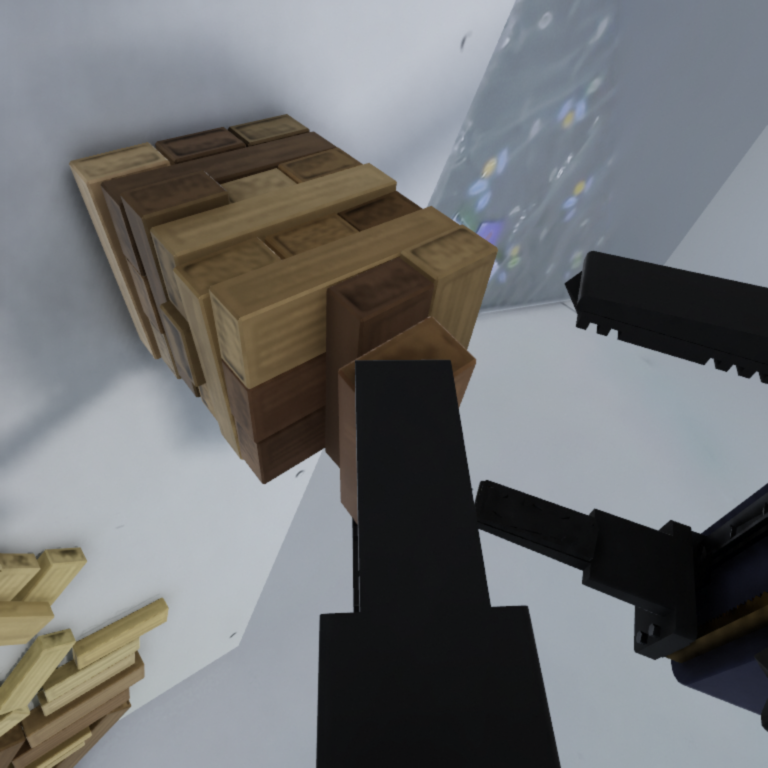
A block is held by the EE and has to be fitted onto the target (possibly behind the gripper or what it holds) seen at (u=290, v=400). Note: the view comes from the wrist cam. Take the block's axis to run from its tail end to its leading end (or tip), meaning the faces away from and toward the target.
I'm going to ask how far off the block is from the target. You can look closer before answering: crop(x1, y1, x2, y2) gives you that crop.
crop(140, 210, 550, 620)
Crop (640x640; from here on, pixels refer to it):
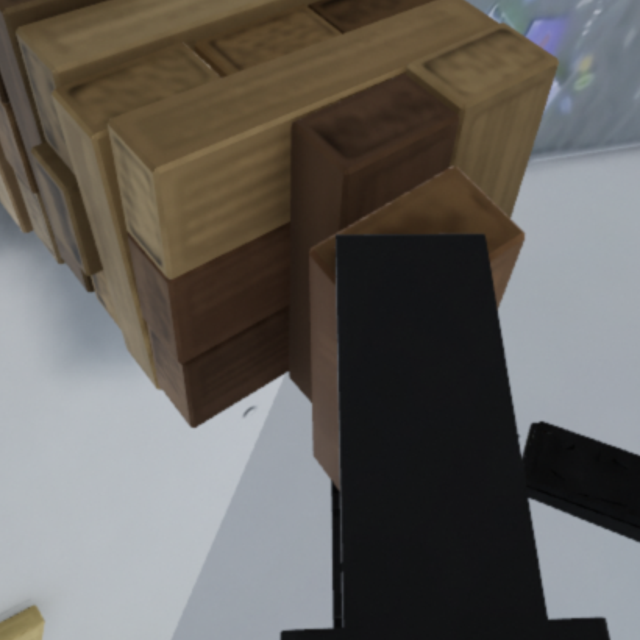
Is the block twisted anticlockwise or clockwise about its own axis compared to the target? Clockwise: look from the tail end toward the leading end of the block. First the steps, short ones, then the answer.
Across its leading end, its midline runs from [309, 375] to [424, 300]
Matched to the target, that would run from [309, 371] to [423, 304]
So it's rolled about 7° anticlockwise
=> Anticlockwise
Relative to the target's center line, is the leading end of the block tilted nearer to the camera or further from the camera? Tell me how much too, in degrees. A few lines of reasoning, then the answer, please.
Leading end at [369, 336]
10 mm back along its center line: [410, 385]
If it were straight, that would be at [412, 381]
The difference has a component of 1.7 px further from the camera
At about 2.33 px/mm, that's 1.7 / 2.33 = 0.7 mm
Its tail end leans asin(0.7 / 10) = 4° that way, so its leading end points nearer to the camera
=> Nearer, 4 deg
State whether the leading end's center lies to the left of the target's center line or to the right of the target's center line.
Right
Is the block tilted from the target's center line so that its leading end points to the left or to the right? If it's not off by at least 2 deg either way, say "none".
Right
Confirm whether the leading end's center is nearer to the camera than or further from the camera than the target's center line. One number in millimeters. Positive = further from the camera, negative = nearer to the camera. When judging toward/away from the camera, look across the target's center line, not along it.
-2.6
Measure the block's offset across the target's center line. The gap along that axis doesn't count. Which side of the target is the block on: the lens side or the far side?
the lens side
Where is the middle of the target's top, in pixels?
[235, 296]
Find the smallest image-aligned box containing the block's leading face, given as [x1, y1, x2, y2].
[305, 160, 455, 454]
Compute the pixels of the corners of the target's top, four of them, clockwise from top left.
[167, 284], [291, 221], [289, 307], [181, 368]
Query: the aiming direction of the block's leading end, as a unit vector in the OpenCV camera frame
[-0.61, -0.69, 0.39]
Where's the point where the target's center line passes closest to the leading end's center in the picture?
[319, 392]
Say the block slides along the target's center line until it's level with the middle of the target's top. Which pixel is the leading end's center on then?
[279, 244]
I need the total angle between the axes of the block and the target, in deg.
5 deg
